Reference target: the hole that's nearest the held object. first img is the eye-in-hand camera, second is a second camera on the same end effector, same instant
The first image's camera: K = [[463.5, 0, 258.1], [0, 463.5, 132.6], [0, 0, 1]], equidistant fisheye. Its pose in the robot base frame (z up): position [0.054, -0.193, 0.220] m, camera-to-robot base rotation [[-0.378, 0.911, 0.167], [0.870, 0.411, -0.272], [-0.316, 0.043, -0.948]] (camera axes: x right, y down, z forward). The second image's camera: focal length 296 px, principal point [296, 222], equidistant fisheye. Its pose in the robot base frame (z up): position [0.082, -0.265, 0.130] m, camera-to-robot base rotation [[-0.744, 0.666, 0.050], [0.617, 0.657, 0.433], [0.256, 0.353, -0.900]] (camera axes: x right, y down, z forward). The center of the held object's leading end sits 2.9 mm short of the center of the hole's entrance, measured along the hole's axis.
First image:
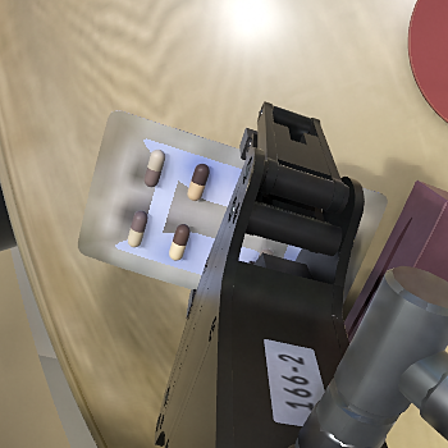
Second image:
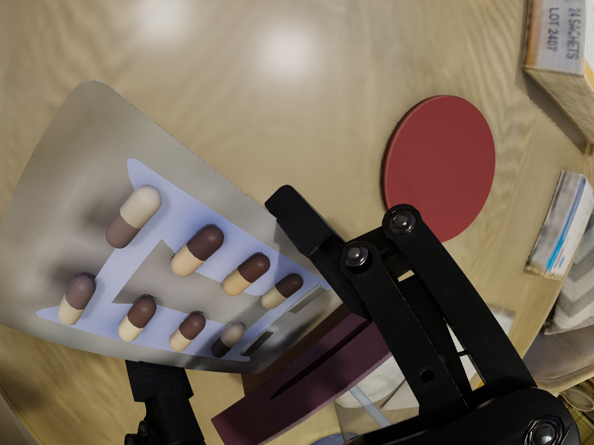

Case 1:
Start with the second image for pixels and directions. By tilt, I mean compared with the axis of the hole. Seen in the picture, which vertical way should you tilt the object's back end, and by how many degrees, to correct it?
Down, 3°

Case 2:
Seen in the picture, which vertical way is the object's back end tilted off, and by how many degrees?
Up, 3°

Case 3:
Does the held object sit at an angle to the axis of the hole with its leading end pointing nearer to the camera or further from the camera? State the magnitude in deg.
7° nearer

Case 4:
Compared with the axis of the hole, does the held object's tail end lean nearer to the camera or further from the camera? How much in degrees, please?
7° further

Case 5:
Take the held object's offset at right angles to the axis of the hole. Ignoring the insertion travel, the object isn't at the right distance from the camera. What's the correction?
Bring it closer to the camera.

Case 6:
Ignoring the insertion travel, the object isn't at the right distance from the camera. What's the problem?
It's too far from the camera.
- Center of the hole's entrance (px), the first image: [375, 285]
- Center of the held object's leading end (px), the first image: [361, 263]
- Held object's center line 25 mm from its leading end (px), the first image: [303, 248]
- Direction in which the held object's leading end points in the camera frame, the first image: [0.94, 0.31, 0.12]
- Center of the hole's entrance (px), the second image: [322, 359]
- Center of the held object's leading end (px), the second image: [308, 333]
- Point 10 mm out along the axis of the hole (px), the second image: [313, 359]
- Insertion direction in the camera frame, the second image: [0.41, 0.39, 0.82]
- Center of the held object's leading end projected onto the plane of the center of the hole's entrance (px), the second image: [311, 333]
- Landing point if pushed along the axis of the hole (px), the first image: [367, 265]
